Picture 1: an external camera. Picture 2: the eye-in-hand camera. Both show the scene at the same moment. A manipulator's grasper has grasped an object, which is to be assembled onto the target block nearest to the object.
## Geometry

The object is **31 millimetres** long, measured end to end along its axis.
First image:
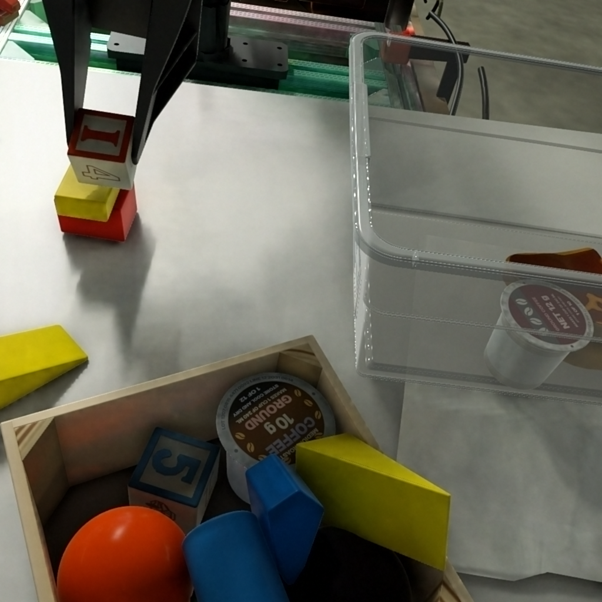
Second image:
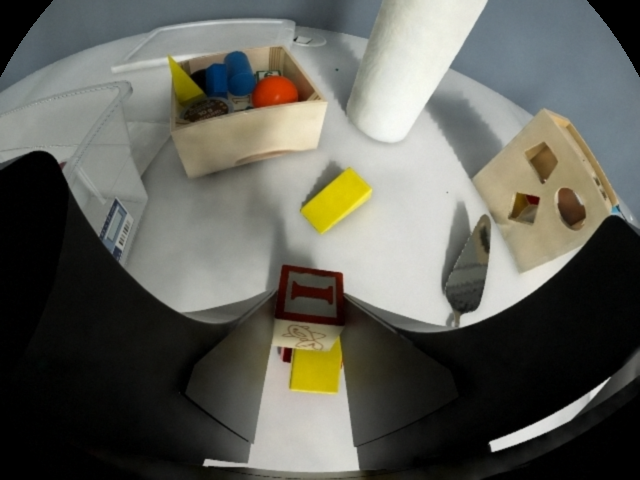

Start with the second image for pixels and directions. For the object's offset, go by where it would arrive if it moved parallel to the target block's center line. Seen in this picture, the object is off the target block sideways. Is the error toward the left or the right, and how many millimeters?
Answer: Toward the left, 11 mm

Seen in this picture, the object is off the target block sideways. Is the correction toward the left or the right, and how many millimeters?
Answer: Toward the right, 11 mm

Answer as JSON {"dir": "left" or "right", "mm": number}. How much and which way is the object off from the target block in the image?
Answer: {"dir": "left", "mm": 11}

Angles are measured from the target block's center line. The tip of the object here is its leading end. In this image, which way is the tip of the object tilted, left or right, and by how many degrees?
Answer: Left, 2 degrees

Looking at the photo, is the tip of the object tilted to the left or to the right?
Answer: To the left.

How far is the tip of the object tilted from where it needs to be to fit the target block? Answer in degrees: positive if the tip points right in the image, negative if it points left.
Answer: -2°

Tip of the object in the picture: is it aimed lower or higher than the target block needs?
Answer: lower

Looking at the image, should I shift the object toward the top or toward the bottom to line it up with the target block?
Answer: Shift it toward the bottom of the image.
